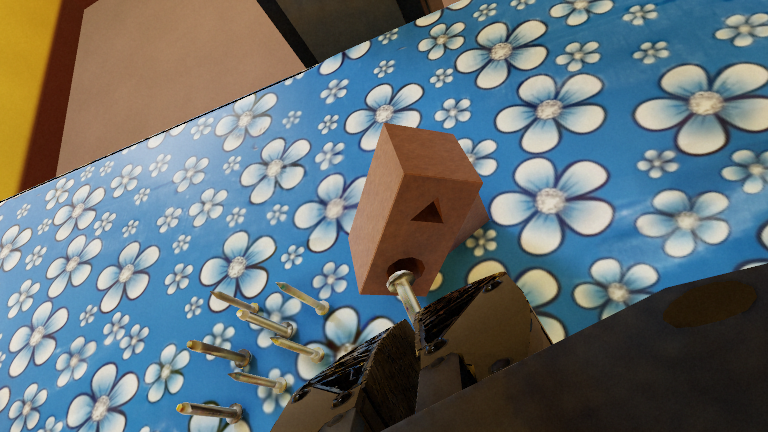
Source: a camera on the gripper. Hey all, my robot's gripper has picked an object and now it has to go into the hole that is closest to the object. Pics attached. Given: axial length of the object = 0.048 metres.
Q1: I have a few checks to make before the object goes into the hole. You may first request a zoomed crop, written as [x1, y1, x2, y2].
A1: [350, 220, 460, 330]
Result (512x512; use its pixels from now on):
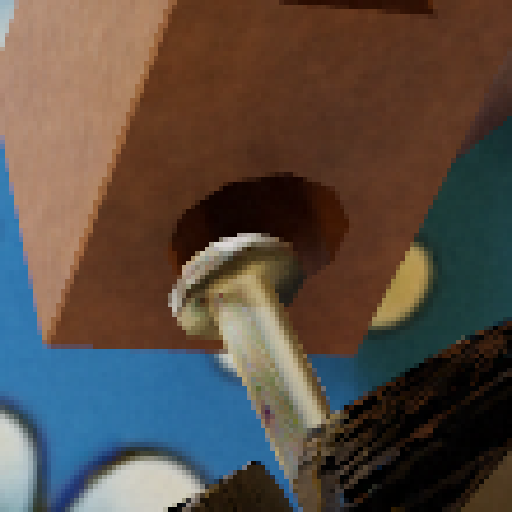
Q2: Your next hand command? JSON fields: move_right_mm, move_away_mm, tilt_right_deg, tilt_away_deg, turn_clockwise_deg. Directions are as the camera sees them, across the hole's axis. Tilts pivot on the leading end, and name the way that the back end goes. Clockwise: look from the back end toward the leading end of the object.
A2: {"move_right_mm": 3.3, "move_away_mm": 6.1, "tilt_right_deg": -7, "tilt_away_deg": -7, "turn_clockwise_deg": 0}
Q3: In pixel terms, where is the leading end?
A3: (226, 264)
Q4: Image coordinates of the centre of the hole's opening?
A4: (258, 239)
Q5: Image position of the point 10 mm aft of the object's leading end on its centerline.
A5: (270, 359)
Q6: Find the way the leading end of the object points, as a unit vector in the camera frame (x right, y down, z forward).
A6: [-0.34, -0.68, 0.65]
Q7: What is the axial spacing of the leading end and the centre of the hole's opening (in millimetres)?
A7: 6.7
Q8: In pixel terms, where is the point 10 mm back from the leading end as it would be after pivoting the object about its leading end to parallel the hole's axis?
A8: (253, 357)
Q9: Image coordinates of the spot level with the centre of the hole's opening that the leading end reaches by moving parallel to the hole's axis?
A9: (208, 205)
